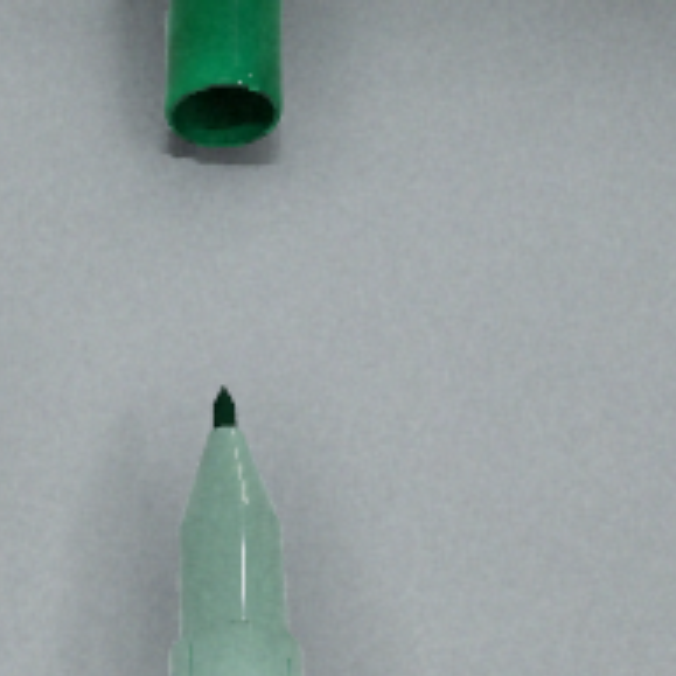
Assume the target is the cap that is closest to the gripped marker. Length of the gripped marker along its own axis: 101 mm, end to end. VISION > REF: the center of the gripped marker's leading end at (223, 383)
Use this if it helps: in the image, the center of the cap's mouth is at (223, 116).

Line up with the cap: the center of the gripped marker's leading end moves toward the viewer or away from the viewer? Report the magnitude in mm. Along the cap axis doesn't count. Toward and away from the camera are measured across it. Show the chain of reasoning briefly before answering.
Leading end at (223, 383), cap at (223, 116)
Gap along the axis ≈ 29.7 mm
Pushed straight in, it lands at (223, 68)
Its miss has a component of 47.7 px toward the viewer
Scale that way ≈ 6.69 px/mm
Offset = 47.7 / 6.69 = 7.1 mm
Final answer: 7.1 mm away
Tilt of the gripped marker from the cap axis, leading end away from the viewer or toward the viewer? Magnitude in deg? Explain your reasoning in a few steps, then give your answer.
Leading end at (223, 383)
20 mm back along its center line: (232, 597)
If it were straight, that would be at (222, 611)
The difference has a component of 11.9 px toward the viewer
At about 4.84 px/mm, that's 11.9 / 4.84 = 2.5 mm
Its rear end leans asin(2.5 / 20) = 7° that way, so its leading end points away from the viewer
Final answer: 7° away
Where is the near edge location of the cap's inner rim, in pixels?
(223, 86)
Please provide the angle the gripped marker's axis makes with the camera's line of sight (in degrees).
56
